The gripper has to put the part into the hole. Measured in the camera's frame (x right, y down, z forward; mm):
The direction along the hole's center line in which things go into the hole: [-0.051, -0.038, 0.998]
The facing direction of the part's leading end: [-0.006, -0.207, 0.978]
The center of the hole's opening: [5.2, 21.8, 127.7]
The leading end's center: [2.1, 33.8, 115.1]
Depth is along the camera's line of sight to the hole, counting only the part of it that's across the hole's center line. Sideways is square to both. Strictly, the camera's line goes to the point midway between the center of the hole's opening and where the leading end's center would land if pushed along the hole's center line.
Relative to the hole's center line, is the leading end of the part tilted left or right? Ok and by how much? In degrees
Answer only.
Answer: 5.3° right

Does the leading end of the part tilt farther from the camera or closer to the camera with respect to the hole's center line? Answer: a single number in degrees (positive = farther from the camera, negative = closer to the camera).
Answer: -8.6

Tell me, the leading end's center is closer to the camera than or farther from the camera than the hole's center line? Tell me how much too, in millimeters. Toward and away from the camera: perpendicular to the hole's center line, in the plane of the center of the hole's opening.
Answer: 9.9 mm farther

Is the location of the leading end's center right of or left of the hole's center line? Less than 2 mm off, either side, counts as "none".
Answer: left
